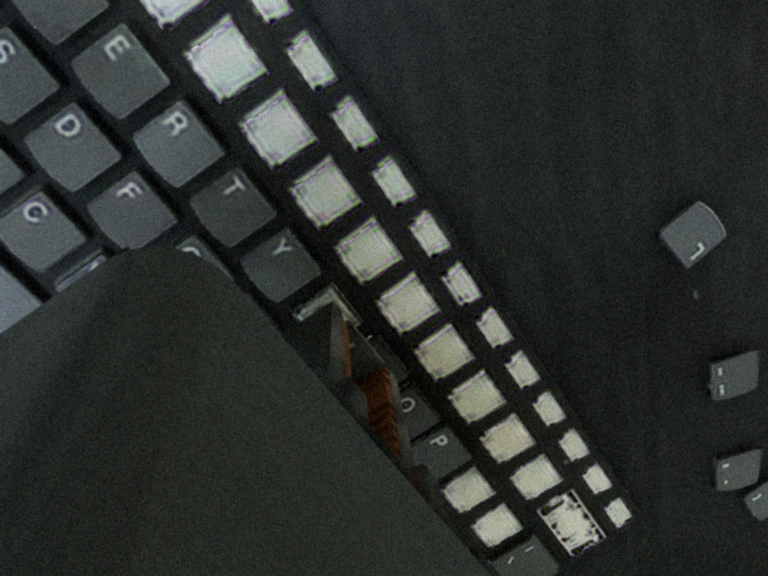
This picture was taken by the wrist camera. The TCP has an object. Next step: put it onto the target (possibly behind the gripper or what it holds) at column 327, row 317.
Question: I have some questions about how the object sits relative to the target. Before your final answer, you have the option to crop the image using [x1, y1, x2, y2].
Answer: [270, 250, 440, 420]
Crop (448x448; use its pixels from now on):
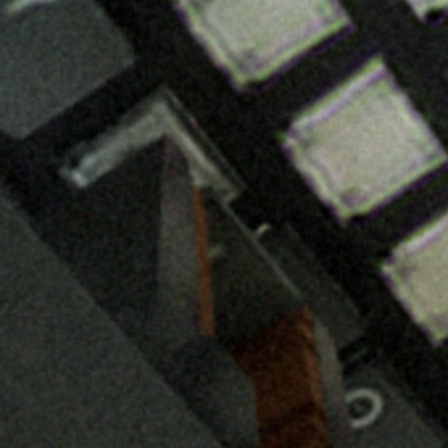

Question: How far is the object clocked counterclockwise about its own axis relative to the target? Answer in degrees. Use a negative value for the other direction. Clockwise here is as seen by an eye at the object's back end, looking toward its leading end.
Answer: 1

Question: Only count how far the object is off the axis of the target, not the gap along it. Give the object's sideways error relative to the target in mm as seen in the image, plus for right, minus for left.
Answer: +1.0 mm

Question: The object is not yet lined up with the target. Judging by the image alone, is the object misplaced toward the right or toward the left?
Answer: Toward the right

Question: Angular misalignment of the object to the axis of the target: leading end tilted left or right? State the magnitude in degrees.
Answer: 7° right

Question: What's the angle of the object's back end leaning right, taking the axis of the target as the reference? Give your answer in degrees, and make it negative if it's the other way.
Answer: -7

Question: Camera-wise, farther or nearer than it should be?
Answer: Farther

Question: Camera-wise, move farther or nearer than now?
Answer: Nearer

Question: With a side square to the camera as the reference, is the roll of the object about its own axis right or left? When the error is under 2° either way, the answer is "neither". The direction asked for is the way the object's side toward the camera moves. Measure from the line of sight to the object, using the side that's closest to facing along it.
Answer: left
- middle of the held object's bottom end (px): [190, 285]
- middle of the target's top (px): [151, 178]
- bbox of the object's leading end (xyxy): [73, 183, 306, 381]
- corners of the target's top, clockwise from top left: [52, 167], [167, 89], [247, 189], [135, 264]
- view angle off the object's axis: 32°
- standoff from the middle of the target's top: 14.1 mm
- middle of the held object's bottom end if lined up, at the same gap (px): [170, 252]
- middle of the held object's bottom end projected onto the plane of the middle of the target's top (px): [170, 210]
